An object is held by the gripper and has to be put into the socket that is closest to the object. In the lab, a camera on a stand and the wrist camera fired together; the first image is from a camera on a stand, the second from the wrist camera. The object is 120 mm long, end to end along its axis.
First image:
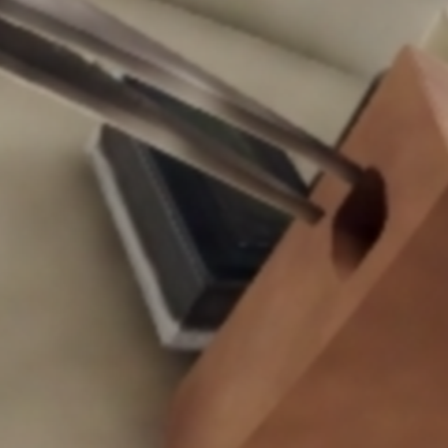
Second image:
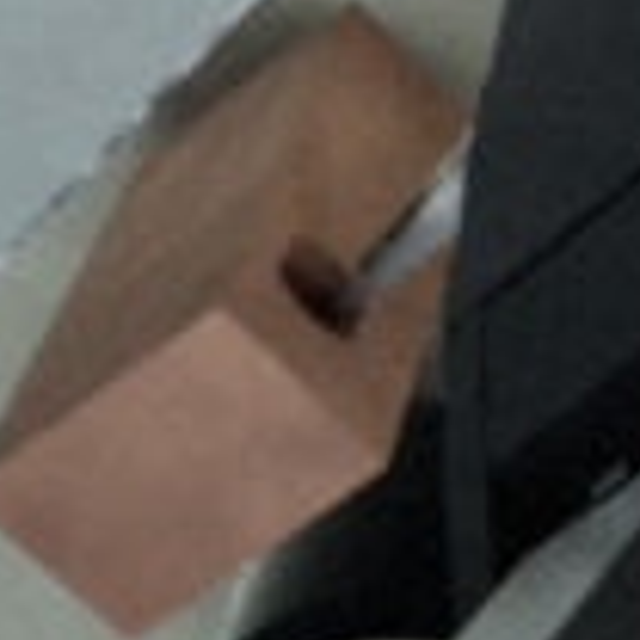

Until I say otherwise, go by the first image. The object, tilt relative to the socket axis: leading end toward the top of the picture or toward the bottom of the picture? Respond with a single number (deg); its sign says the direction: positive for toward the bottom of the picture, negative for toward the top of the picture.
+5
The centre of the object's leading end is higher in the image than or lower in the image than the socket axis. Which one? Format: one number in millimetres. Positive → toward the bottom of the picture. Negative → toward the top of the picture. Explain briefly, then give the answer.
Leading end at [337, 197], socket at [357, 222]
Gap along the axis ≈ 2.5 mm
Pushed straight in, it lands at [359, 207]
Its miss has a component of 14.3 px toward the top of the picture
Scale that way ≈ 10.48 px/mm
Offset = 14.3 / 10.48 = 1.4 mm
Answer: -1.4
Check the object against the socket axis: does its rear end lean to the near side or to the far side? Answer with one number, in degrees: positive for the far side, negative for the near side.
-14
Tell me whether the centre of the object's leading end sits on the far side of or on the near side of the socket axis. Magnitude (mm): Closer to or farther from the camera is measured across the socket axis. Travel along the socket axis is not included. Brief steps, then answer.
The first image: leading end at [337, 197], socket at [357, 222]
The second image: leading end at [349, 288], socket at [323, 287]
Let g be the gap along the axis, d the offset away from the first image's camera, and s the offset downward in the first image
s ≈ -1.4 mm
In the first image it looks 2.7 mm out along the axis: 0.92 g + 0.39 d = 2.7
In the second image it looks 1.7 mm across the axis (down is positive): 0.64 d - 0.77 s = 1.7
Solving: g = 2.5 mm, d = 1.0 mm
Answer: far side, 1.0 mm
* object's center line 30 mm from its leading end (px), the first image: [69, 47]
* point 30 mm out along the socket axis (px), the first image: [66, 99]
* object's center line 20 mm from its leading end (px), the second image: [460, 190]
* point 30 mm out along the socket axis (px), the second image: [539, 132]
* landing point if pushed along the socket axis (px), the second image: [331, 301]
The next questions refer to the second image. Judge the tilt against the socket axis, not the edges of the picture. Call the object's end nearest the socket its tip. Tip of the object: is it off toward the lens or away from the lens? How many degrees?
Away from the lens, 14°
